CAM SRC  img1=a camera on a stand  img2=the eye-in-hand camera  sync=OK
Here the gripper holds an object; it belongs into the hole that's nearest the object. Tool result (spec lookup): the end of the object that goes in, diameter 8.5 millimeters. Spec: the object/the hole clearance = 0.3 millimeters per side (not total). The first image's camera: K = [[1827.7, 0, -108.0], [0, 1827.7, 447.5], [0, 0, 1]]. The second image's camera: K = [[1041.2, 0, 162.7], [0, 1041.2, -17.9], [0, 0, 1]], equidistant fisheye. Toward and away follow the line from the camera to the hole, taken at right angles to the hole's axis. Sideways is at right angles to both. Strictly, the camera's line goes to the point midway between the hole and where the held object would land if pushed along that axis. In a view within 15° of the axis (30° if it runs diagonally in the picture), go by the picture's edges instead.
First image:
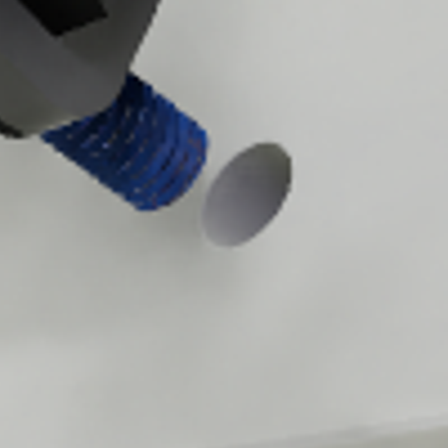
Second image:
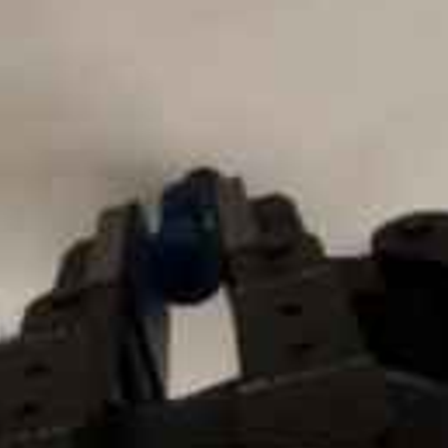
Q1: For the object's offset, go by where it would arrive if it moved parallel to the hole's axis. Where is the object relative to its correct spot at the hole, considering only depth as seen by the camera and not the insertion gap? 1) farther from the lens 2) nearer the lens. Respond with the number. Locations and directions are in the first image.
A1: 1
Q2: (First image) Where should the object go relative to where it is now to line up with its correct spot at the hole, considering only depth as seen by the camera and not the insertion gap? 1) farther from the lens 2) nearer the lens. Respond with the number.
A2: 2
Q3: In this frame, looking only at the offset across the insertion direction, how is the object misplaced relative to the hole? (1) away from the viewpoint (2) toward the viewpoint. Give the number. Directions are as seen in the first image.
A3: 1
